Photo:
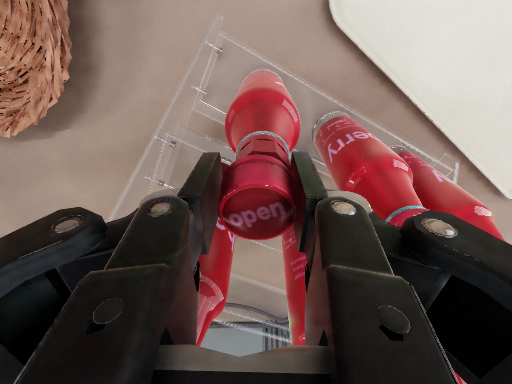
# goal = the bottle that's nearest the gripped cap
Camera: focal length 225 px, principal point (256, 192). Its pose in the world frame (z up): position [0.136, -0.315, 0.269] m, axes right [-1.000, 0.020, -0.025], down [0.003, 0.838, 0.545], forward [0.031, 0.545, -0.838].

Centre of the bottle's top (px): (262, 176)
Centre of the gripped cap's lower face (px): (257, 186)
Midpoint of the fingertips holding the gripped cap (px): (258, 176)
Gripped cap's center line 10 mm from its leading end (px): (257, 202)
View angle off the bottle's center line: 29°
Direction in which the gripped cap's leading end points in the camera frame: [0.01, -0.60, 0.80]
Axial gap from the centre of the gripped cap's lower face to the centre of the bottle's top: 3 mm
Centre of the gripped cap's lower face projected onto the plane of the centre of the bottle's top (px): (257, 182)
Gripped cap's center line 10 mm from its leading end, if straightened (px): (257, 200)
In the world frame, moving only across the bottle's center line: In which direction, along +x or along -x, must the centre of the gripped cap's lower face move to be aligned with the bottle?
-x
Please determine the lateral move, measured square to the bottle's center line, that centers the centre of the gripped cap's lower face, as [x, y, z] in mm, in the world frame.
[-1.9, -2.7, 0.0]
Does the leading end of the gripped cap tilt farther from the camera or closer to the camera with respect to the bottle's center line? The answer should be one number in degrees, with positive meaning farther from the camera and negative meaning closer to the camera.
-4
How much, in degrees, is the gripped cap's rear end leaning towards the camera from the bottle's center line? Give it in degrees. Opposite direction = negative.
-4
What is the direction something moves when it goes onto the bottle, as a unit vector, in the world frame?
[0.00, 0.00, -1.00]
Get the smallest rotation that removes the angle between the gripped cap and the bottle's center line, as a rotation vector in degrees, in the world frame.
[4, 1, 0]
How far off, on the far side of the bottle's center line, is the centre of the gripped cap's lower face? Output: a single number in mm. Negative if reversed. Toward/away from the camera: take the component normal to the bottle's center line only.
3
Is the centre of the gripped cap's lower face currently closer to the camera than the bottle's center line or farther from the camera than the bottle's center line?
Farther
